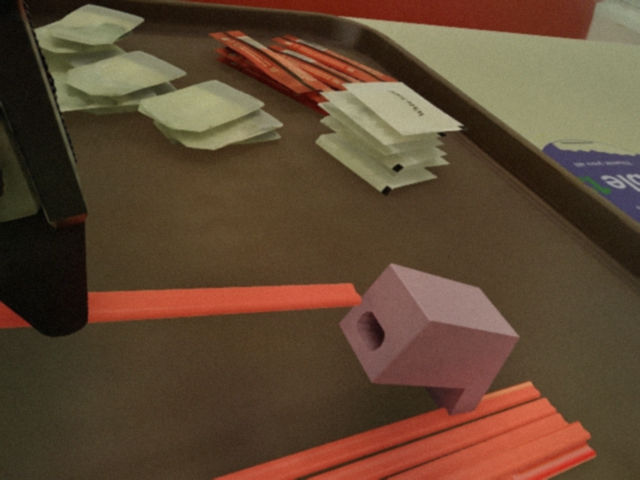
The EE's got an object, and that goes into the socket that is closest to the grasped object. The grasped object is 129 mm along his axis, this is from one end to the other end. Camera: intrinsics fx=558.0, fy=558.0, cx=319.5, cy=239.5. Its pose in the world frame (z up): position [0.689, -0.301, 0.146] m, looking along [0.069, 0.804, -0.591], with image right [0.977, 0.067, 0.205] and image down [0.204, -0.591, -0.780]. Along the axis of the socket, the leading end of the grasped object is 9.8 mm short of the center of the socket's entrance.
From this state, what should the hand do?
Tilt the object's tail end 11 deg toward the top of the picture and 8 deg to the near side, pivoting on its leading end. Shift the object 8 mm toward the bottom of the picture and 2 mm to the far side. Then push it straight in.

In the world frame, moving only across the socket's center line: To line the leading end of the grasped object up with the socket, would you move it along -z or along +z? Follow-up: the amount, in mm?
7 mm -z

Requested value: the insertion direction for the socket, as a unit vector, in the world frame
[0.80, 0.45, -0.40]

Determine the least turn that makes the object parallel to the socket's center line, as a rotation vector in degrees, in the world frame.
[-7, 12, -1]

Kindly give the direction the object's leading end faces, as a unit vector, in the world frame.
[0.85, 0.50, -0.17]

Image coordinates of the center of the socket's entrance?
(370,330)

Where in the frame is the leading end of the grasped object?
(354,294)

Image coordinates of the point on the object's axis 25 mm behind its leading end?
(265,298)

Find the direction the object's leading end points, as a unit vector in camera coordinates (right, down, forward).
[0.83, 0.02, 0.56]

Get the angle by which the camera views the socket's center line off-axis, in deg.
42

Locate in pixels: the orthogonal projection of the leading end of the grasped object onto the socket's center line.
(344,327)

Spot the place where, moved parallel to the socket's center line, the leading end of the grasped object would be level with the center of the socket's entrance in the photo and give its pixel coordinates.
(380,299)

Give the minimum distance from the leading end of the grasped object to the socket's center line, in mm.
9
